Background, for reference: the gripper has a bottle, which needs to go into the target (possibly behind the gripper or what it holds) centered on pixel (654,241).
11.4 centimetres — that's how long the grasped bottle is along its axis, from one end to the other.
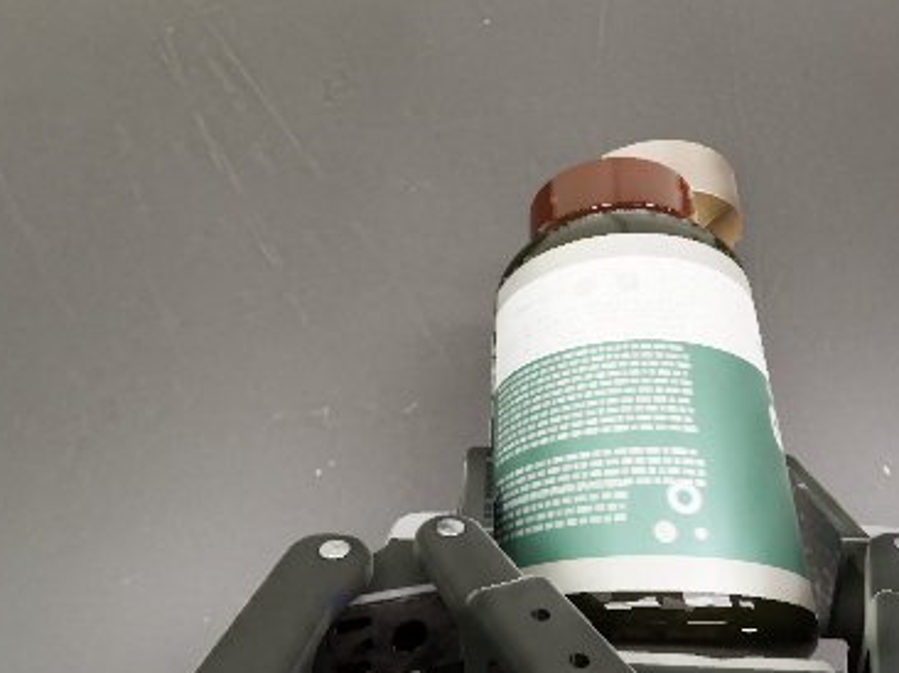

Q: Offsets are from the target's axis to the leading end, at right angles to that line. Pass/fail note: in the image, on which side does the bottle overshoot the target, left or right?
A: Left

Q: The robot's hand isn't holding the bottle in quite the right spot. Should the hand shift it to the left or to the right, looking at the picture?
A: It should shift it to the right.

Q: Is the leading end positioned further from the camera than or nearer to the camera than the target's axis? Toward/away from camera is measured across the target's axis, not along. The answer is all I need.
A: nearer

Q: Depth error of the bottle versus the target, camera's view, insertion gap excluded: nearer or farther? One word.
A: nearer

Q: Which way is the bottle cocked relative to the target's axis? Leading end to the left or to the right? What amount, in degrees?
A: right, 1 degree

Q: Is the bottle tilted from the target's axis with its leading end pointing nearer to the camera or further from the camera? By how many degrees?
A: further, 4 degrees

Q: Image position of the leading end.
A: (610, 216)

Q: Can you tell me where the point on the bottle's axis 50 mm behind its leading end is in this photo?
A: (623, 374)

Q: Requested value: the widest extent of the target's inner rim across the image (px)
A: 170 px

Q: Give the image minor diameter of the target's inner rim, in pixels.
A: 93 px

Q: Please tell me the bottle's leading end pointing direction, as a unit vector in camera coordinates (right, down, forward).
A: [0.04, -0.85, 0.52]

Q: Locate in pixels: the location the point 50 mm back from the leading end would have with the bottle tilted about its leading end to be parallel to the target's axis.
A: (627, 379)

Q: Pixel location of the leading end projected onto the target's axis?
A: (656, 263)

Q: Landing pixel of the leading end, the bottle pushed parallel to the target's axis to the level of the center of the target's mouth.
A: (608, 193)
